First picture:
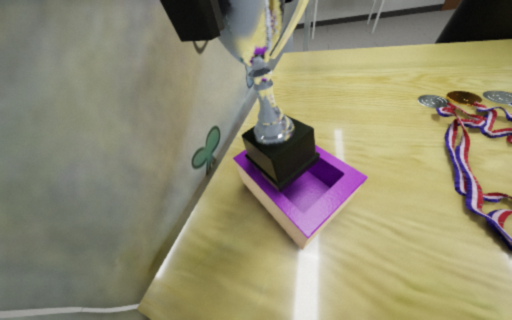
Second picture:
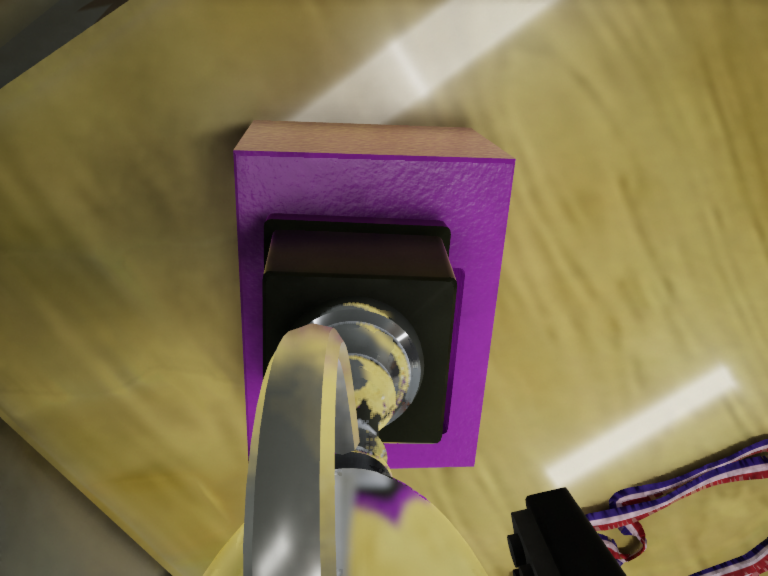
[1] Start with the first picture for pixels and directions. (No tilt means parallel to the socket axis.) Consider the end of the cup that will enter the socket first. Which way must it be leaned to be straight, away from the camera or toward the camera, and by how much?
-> Away from the camera, 2.2°
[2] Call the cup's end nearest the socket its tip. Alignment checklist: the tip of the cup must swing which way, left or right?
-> left
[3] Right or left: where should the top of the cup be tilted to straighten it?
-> right
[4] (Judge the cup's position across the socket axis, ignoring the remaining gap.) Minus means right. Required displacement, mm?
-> -17 mm
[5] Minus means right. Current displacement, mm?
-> 17 mm
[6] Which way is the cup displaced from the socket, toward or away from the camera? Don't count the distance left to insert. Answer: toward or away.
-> away
